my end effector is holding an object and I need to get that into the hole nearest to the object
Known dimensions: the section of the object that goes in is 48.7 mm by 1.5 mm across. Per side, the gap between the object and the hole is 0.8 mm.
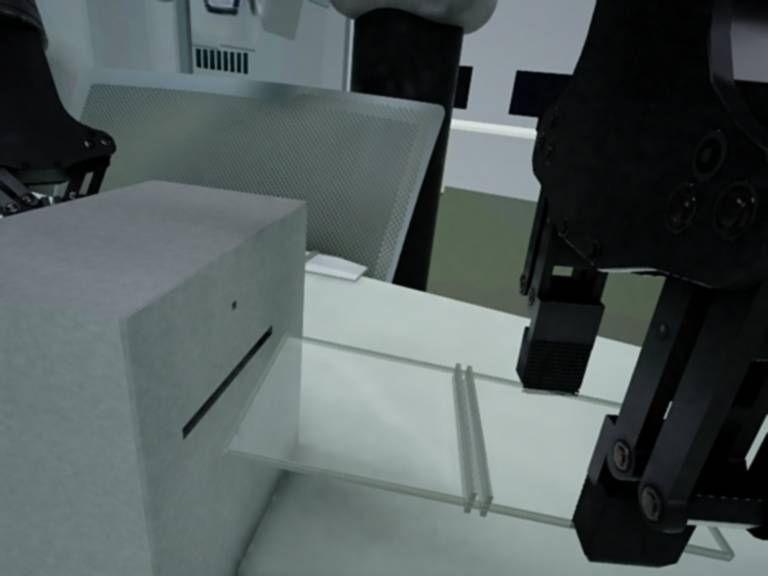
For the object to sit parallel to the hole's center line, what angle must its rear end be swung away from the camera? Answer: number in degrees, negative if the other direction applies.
-7
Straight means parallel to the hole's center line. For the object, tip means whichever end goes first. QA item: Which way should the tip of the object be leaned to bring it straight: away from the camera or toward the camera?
The tip should be leaned 7° away from the camera.
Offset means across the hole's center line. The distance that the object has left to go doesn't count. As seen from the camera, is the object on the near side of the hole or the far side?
near
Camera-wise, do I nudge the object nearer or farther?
farther
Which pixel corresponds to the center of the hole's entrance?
[236, 371]
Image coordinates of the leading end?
[258, 382]
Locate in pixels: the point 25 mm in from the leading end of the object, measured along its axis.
[355, 402]
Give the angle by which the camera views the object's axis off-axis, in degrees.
78
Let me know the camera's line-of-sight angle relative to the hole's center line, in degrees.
68
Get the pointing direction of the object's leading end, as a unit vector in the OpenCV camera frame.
[-0.98, -0.21, -0.01]
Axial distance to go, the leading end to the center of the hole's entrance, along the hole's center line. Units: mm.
7.7 mm
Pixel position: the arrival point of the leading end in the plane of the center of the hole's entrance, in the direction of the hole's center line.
[229, 377]
